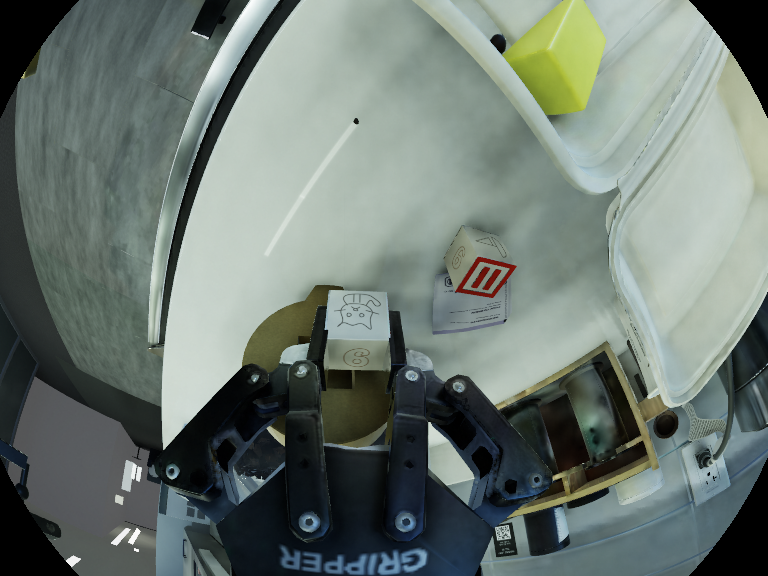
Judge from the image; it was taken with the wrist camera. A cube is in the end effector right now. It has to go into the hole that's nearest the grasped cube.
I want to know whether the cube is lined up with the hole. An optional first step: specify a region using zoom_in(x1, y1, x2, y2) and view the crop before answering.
zoom_in(230, 290, 460, 520)
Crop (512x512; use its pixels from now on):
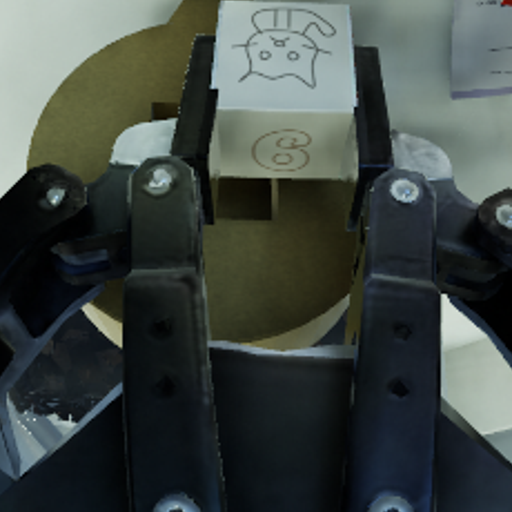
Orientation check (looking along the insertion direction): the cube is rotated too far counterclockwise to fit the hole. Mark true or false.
False
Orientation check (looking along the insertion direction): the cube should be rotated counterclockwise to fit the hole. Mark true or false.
True
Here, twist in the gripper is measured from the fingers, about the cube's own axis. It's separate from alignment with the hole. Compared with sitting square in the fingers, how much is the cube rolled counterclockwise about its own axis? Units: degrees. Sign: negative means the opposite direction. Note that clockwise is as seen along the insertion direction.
1
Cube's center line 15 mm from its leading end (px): (281, 91)
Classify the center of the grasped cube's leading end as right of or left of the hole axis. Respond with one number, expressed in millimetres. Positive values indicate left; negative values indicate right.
-16.7
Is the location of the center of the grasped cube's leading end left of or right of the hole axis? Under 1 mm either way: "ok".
Right
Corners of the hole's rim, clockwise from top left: (152, 101), (275, 107), (278, 220), (140, 215)
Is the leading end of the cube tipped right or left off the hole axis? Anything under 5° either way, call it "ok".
ok
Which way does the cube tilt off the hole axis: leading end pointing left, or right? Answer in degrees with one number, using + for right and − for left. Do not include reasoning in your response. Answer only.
4
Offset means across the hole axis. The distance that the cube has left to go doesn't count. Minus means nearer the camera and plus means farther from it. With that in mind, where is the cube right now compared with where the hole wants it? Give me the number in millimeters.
+5.3 mm
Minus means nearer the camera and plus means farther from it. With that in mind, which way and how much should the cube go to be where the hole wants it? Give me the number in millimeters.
-5.3 mm
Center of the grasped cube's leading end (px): (280, 126)
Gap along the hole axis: 10.6 mm
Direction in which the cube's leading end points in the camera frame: [-0.10, 0.69, 0.72]
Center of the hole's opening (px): (211, 159)
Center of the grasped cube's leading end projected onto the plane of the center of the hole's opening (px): (276, 147)
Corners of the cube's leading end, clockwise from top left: (224, 75), (337, 79), (343, 180), (216, 177)
